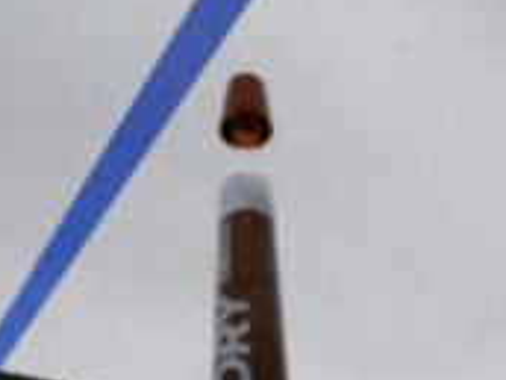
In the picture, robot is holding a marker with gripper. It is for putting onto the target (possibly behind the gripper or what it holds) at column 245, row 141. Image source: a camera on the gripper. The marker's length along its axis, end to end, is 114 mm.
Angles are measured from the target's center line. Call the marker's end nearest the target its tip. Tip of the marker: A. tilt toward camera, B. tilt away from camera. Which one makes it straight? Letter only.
A

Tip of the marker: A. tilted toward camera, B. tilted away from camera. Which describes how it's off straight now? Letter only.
B
